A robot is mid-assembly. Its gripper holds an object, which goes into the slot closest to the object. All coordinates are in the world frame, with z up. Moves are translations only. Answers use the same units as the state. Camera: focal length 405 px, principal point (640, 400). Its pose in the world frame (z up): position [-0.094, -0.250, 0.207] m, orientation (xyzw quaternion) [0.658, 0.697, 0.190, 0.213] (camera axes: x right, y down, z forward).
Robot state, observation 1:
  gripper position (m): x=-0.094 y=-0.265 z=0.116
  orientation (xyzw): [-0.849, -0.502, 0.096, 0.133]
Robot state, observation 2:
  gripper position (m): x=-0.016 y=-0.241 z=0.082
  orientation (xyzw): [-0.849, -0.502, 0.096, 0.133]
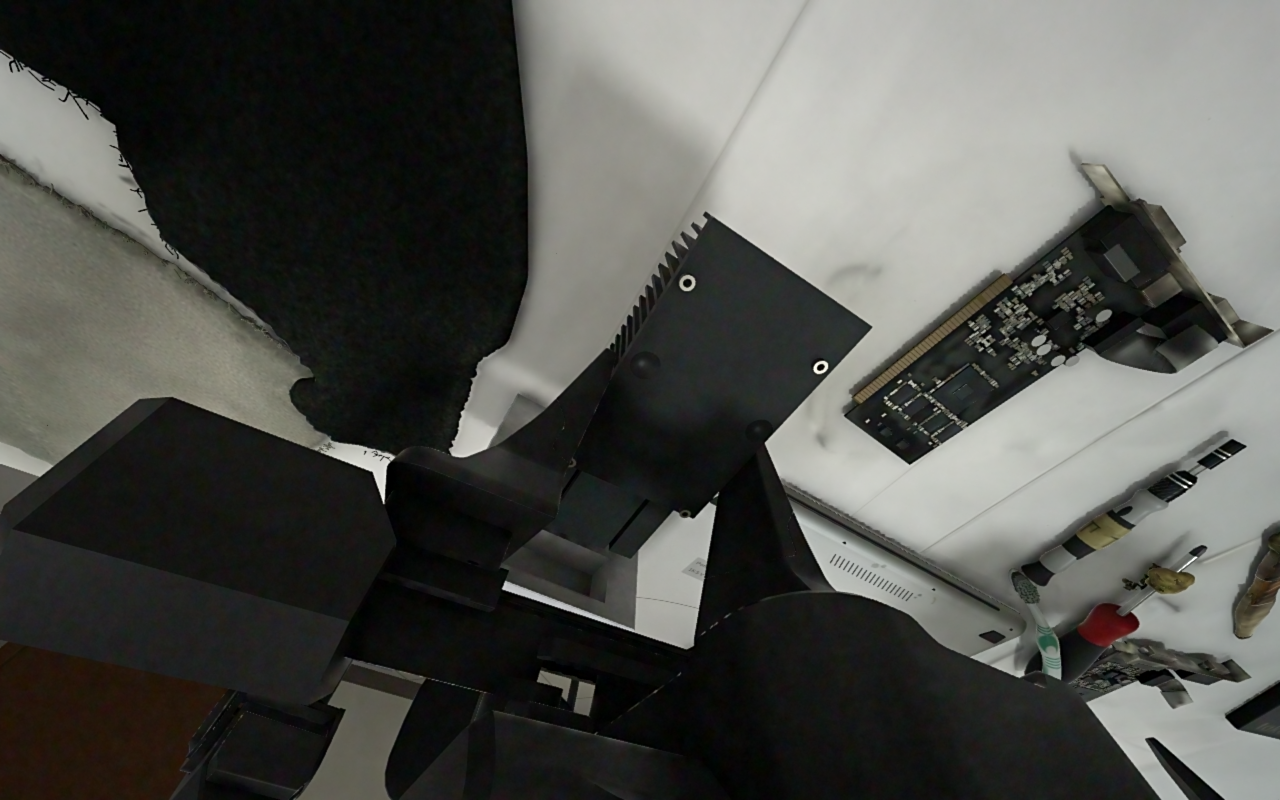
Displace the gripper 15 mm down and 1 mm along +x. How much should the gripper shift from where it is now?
x=0.001 y=0.000 z=-0.015
